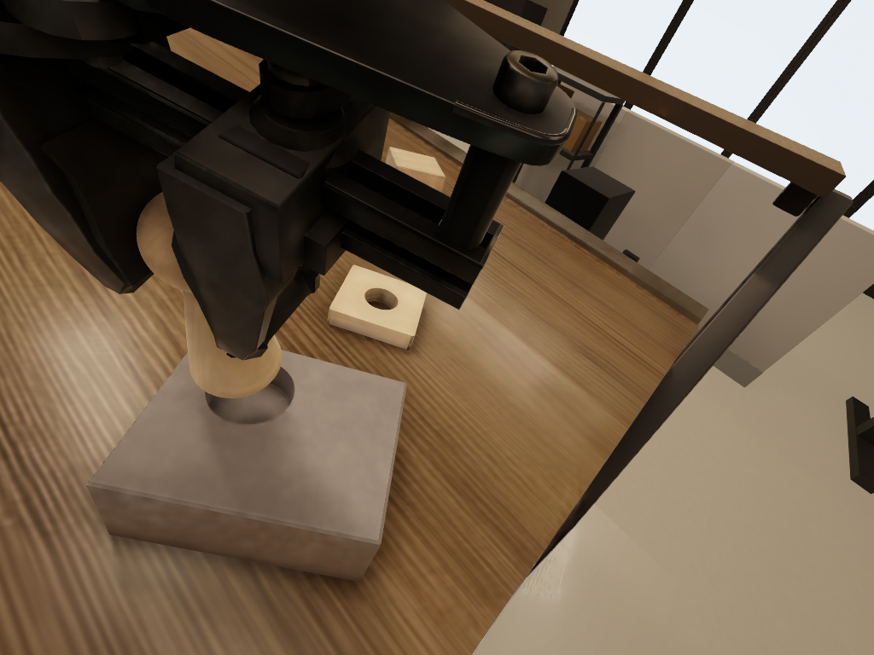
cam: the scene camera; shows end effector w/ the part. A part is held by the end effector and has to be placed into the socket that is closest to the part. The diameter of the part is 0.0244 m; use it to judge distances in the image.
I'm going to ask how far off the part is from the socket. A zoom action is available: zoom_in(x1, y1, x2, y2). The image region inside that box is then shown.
zoom_in(110, 330, 310, 530)
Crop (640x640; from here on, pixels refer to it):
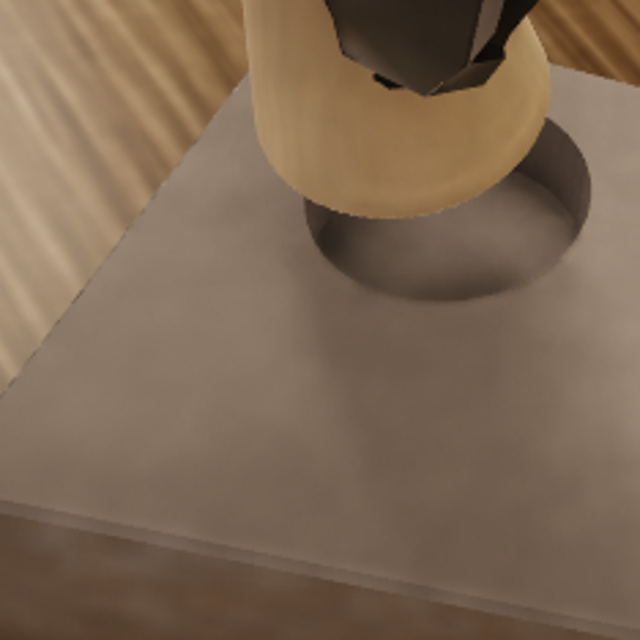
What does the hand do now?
Swing the part's top 7° to the right and 14° away from the viewer, pivoting on its bottom. Shift the part 4 mm to the right and 2 mm away from the viewer. Then guide it straight in.
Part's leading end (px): (408, 94)
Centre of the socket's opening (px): (454, 190)
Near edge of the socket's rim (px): (452, 301)
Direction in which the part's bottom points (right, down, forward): [-0.26, 0.52, 0.81]
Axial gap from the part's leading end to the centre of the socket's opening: 17 mm
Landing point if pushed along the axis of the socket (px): (407, 205)
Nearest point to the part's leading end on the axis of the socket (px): (458, 80)
